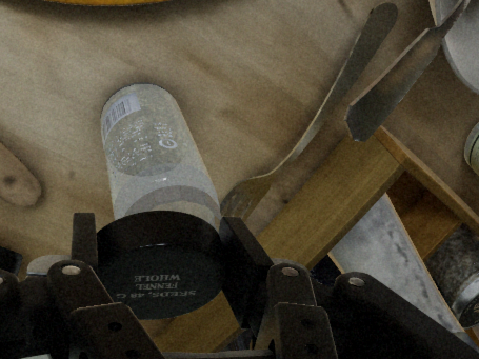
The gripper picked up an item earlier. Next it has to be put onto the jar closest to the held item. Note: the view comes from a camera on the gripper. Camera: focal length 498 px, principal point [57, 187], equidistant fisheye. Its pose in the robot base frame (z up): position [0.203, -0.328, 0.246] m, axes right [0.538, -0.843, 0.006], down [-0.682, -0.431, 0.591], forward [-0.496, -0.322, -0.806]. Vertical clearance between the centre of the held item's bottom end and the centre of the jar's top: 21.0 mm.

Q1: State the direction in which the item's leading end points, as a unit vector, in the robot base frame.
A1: [0.18, 0.06, -0.98]
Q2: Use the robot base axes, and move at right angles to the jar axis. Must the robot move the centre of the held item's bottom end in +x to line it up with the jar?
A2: no
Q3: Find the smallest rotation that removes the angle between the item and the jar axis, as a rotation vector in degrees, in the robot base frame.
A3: [-3, 11, 0]
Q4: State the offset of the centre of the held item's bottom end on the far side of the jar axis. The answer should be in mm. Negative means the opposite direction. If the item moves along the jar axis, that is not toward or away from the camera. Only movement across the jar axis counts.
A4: -15.7
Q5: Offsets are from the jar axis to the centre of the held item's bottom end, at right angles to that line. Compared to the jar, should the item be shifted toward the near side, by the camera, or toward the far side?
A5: Toward the far side, 15.7 mm.
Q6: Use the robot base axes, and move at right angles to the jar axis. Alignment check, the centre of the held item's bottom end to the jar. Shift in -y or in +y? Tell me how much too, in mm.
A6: -y, 17.7 mm
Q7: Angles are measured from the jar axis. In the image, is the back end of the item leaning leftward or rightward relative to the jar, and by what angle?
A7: Leftward, 6°
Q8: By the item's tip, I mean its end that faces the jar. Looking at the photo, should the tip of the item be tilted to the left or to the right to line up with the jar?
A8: To the left.
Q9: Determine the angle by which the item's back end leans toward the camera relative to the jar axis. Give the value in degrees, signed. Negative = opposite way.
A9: -9
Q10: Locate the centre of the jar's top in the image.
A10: [174, 239]
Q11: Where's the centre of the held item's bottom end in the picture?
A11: [153, 254]
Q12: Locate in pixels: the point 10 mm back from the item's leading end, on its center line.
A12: [156, 278]
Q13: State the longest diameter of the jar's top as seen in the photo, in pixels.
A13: 102 px
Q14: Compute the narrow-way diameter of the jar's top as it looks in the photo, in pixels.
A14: 74 px
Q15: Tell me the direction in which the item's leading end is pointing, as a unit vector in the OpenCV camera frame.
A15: [0.05, -0.73, 0.68]
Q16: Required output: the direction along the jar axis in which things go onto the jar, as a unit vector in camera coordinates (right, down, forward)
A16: [-0.01, -0.59, 0.81]
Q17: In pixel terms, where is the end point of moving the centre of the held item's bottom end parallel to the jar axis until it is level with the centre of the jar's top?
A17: [145, 215]
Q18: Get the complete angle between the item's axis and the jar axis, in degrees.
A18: 11°
